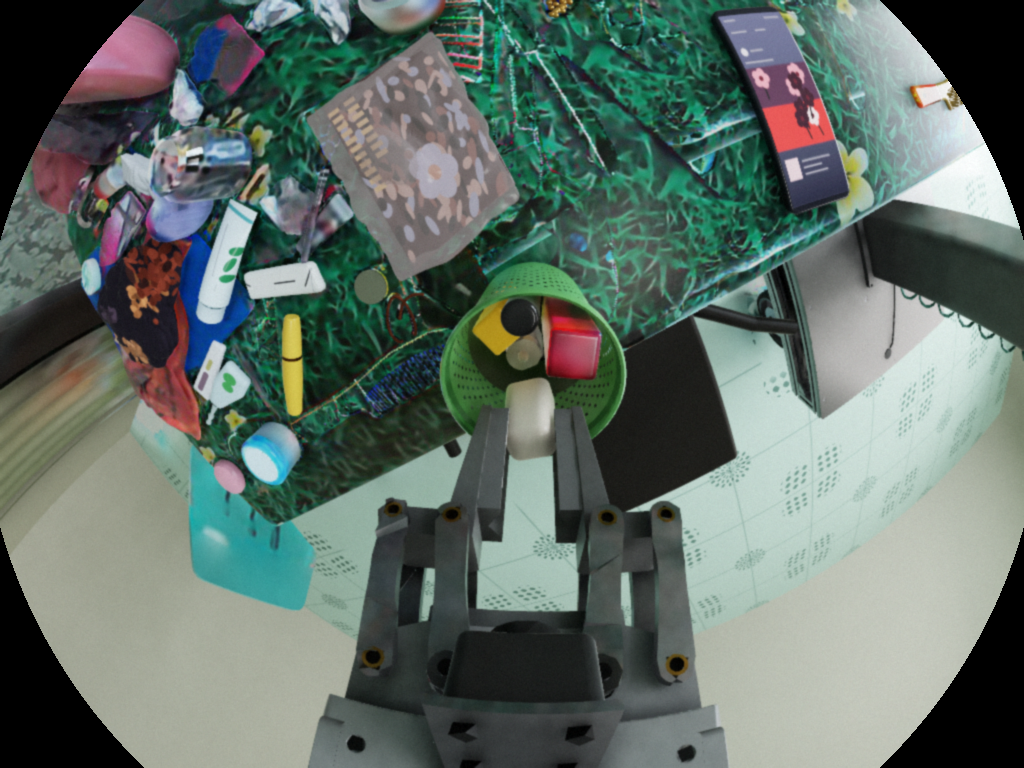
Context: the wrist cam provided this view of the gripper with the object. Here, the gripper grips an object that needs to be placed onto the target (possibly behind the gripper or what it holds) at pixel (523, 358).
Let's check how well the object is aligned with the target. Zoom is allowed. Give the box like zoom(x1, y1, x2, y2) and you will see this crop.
zoom(460, 310, 590, 440)
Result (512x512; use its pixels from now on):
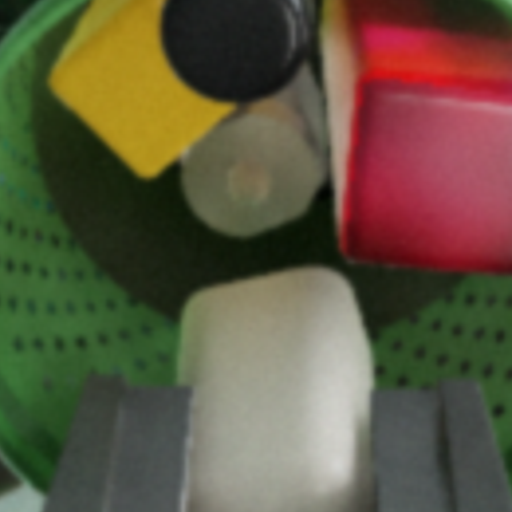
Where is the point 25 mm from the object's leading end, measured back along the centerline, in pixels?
(277, 482)
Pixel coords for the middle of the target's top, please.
(248, 192)
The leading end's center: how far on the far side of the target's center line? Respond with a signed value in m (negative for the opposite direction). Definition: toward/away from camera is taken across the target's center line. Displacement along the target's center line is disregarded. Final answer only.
0.0038
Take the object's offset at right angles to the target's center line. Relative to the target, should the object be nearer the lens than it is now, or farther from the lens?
Nearer
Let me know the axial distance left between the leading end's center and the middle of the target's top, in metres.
0.0370 m
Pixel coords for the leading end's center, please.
(278, 336)
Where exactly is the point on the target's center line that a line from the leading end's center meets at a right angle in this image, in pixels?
(241, 308)
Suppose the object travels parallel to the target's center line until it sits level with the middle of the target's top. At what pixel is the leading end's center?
(279, 216)
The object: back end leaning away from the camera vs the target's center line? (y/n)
Yes
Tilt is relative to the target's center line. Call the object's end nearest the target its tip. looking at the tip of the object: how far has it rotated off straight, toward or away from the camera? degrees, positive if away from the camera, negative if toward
-12.7°
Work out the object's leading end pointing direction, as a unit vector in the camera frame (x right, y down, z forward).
[0.04, -0.64, 0.77]
